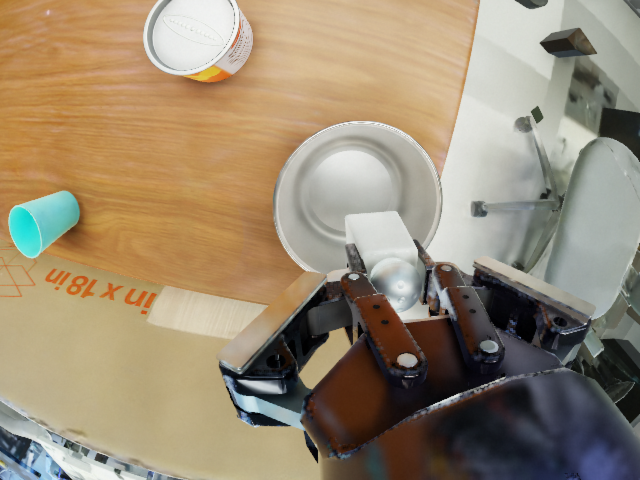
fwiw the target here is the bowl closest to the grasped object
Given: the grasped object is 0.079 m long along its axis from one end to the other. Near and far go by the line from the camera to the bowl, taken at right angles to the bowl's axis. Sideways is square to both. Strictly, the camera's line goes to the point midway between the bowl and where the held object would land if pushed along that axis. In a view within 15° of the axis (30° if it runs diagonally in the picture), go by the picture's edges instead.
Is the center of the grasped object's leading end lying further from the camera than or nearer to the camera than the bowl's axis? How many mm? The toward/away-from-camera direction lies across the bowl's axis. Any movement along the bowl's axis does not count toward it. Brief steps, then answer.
Leading end at [372, 237], bowl at [361, 210]
Gap along the axis ≈ 6.7 mm
Pushed straight in, it lands at [370, 233]
Its miss has a component of 25.0 px further from the camera
Scale that way ≈ 1.35 px/mm
Offset = 25.0 / 1.35 = 18.5 mm
Answer: Further, 18.5 mm

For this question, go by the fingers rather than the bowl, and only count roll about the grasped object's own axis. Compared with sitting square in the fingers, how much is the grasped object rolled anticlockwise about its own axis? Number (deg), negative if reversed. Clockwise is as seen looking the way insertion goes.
1

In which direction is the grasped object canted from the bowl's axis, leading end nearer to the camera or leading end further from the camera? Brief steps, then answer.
If it were straight, the grasped object would be seen about 25° from end-on
It's seen about 23° from end-on
Its back end leans 25 - 23 = 2° nearer to the camera, so its leading end points further from the camera
Answer: Further

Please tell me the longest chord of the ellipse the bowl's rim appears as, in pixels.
165 px

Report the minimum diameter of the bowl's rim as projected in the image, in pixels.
156 px

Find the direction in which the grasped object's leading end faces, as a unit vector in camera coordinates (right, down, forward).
[-0.01, -0.36, 0.93]

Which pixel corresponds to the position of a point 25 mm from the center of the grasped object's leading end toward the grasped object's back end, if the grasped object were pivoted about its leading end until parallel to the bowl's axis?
[380, 253]
